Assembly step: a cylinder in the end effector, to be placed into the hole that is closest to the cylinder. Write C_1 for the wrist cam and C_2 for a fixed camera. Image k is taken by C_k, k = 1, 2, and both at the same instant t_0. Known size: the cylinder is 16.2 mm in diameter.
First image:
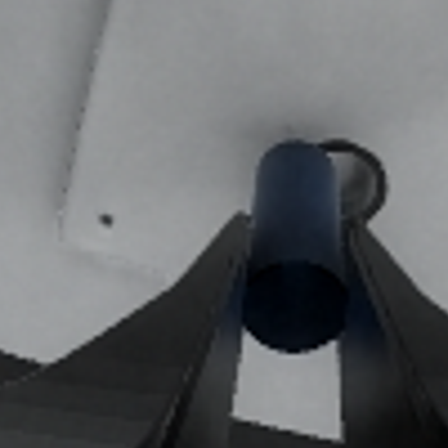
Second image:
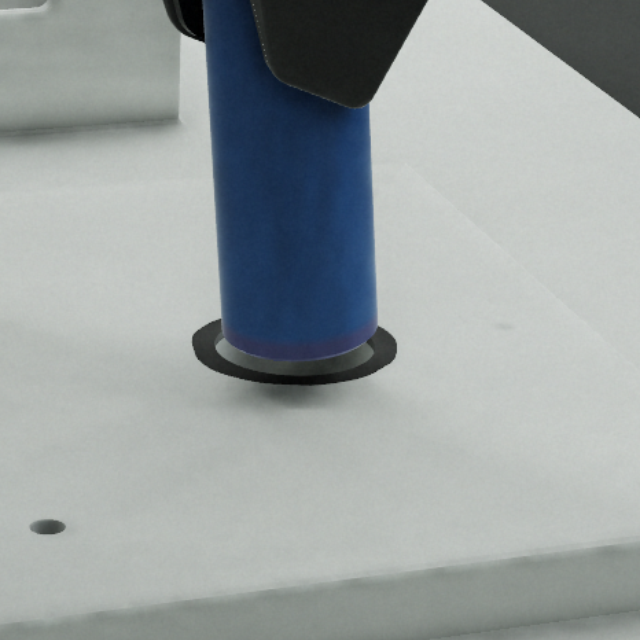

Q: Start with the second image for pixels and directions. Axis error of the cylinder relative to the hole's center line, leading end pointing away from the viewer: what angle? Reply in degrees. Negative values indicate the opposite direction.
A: +3
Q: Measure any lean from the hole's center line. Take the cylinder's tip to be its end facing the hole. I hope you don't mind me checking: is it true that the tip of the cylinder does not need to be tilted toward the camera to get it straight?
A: No
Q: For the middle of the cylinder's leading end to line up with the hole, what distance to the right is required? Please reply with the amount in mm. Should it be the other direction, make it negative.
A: -0.5
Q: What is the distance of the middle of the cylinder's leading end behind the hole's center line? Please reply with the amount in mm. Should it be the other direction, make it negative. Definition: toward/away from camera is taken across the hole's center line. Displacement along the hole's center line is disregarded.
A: -10.2
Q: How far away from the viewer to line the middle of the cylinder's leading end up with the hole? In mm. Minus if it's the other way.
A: +10.2
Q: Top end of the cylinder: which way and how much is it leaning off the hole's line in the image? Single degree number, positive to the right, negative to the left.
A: -4°
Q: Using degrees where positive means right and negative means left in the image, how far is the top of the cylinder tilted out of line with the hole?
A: -4°
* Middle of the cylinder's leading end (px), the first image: (296, 177)
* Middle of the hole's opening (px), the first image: (336, 188)
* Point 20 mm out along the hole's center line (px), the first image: (340, 239)
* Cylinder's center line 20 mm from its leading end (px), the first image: (295, 220)
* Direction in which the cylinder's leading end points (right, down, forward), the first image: [0.06, -0.24, 0.97]
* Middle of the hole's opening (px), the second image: (294, 345)
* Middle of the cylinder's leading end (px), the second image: (300, 330)
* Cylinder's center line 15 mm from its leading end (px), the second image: (293, 197)
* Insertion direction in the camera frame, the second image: [-0.06, 0.94, 0.34]
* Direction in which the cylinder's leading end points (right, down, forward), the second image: [0.02, 0.92, 0.40]
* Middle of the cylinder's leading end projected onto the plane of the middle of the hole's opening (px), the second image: (298, 382)
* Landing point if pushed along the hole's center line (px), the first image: (296, 163)
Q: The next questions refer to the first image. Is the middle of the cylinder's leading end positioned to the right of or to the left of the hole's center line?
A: Left
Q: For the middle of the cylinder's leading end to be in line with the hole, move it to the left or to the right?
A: Right
